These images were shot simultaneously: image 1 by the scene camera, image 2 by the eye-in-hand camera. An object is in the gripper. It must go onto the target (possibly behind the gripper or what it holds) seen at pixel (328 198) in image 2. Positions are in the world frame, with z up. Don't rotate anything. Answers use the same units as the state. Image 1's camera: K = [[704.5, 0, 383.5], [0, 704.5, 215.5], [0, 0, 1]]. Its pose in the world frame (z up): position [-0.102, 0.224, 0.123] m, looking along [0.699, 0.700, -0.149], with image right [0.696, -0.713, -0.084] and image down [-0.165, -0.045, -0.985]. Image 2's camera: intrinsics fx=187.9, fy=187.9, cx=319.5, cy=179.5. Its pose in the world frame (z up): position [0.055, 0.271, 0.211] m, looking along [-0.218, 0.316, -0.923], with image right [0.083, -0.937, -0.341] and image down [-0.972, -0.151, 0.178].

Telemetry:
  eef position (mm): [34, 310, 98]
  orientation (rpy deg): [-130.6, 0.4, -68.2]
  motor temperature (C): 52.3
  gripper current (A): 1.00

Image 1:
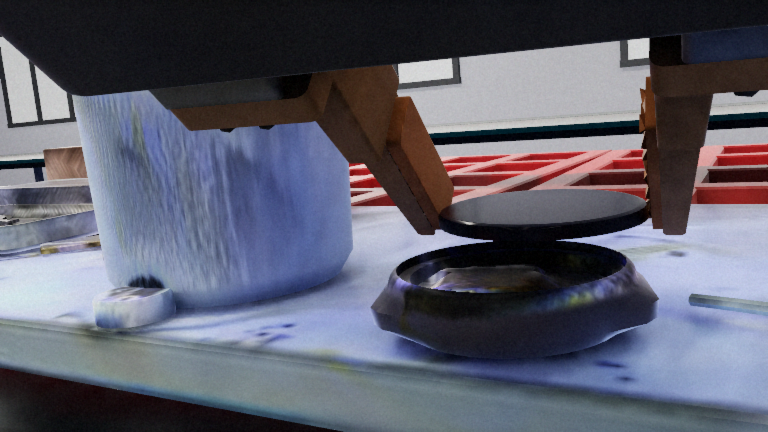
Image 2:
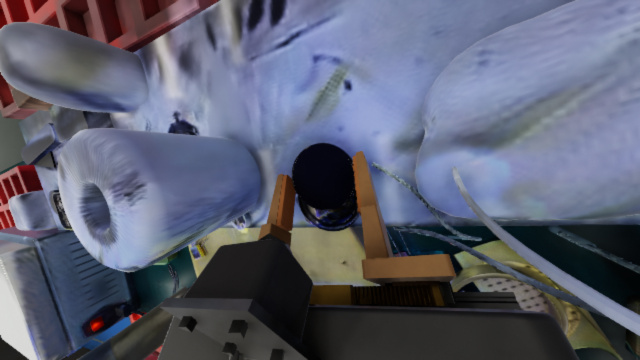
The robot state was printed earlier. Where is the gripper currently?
[34, 310, 98]

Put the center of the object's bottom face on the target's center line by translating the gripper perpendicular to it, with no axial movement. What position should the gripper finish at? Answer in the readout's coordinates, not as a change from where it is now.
[17, 308, 98]

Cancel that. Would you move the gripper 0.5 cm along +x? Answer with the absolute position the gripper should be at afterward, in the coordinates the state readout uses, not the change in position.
[39, 310, 98]
